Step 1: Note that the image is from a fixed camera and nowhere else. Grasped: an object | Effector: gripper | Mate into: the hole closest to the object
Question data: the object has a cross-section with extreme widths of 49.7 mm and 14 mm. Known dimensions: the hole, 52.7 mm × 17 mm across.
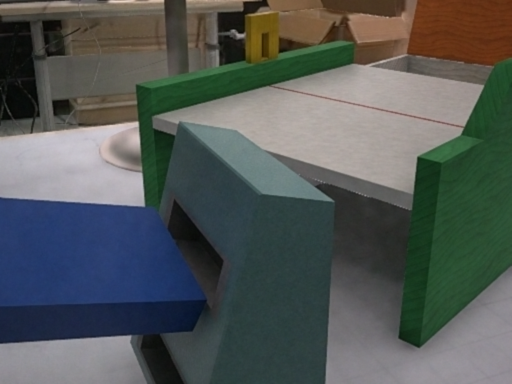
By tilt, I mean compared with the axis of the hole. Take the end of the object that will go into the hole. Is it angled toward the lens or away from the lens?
Away from the lens
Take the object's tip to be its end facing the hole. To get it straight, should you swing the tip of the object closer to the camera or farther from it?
closer
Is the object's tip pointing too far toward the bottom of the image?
No
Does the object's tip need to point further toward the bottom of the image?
Yes
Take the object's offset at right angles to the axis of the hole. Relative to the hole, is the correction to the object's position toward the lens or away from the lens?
Toward the lens
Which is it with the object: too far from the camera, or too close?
Too far from the camera, 2.3 mm.
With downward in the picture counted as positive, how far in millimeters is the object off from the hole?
+6.0 mm
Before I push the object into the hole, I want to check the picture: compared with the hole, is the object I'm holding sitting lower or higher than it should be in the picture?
lower
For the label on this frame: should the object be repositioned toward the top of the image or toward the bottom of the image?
Top
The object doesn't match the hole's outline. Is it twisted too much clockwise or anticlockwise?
clockwise
